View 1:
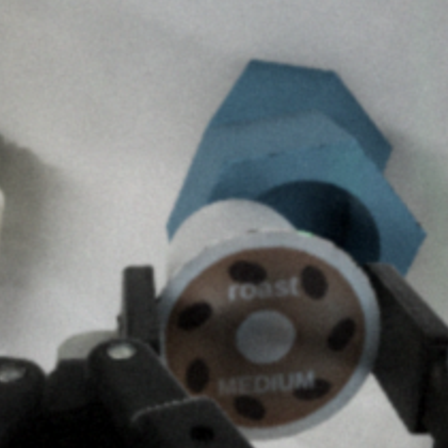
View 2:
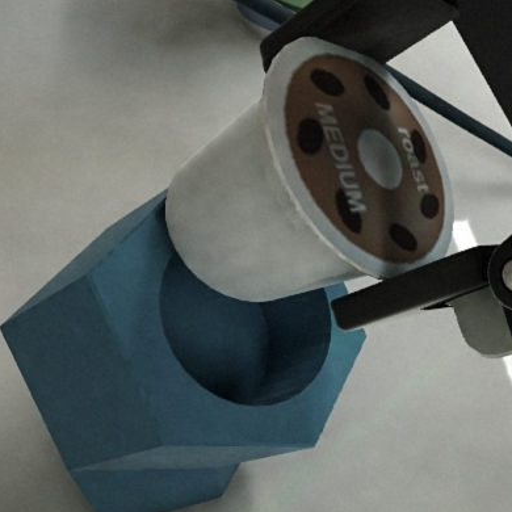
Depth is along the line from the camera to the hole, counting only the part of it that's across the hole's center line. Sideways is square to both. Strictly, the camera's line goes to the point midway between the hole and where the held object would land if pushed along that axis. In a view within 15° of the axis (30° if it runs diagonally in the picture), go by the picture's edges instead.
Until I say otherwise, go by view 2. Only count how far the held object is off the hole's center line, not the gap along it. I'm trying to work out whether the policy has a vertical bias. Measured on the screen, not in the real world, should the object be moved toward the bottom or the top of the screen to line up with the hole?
Bottom

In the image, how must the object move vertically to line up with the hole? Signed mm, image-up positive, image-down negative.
-19.0 mm
